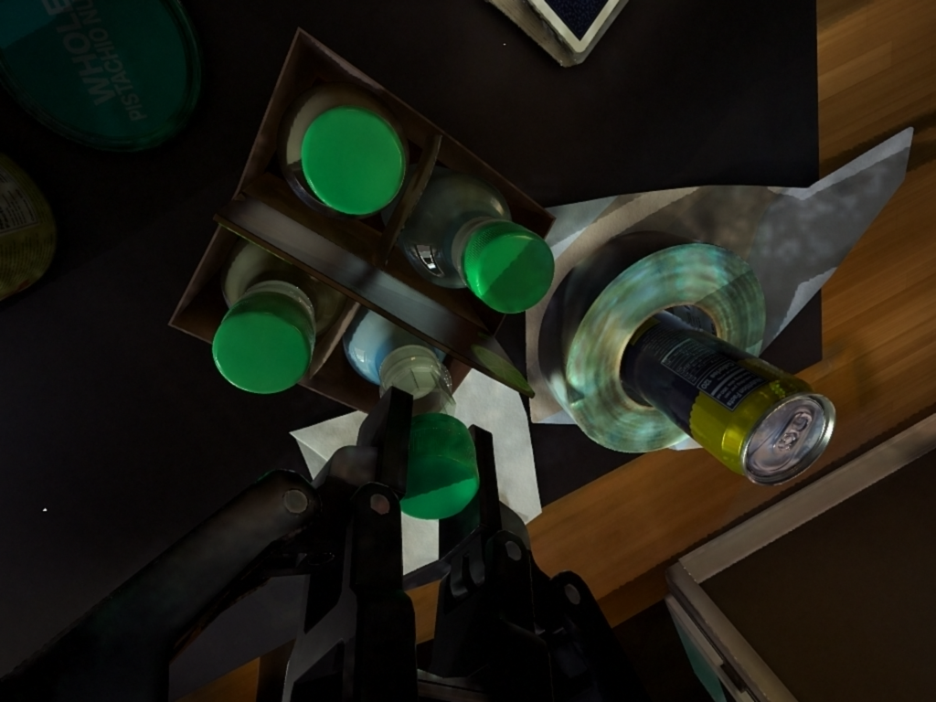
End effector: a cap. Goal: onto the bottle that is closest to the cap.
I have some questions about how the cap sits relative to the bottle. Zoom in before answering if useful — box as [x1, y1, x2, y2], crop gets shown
[330, 360, 500, 530]
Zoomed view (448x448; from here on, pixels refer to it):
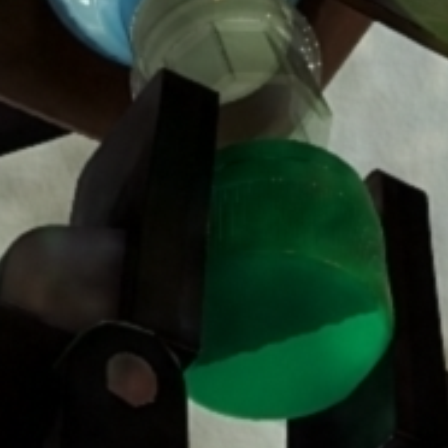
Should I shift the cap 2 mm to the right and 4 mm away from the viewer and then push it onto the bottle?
No. That move goes the wrong way. Tilt the cap's tail end 10° to the right and 4° toward the viewer, pivoting on its leading end. Shift the cap 2 mm to the right and 4 mm toward the viewer. Then slide it straight on.
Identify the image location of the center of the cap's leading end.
[266, 223]
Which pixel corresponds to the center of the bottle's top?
[252, 143]
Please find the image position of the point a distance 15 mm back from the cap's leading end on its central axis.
[273, 318]
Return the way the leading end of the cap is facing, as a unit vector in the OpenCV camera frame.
[-0.11, -0.50, 0.86]
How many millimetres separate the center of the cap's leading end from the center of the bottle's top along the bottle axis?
11 mm
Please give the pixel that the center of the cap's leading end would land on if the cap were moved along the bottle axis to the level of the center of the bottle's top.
[249, 171]
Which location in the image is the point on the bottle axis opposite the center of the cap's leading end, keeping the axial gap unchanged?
[270, 193]
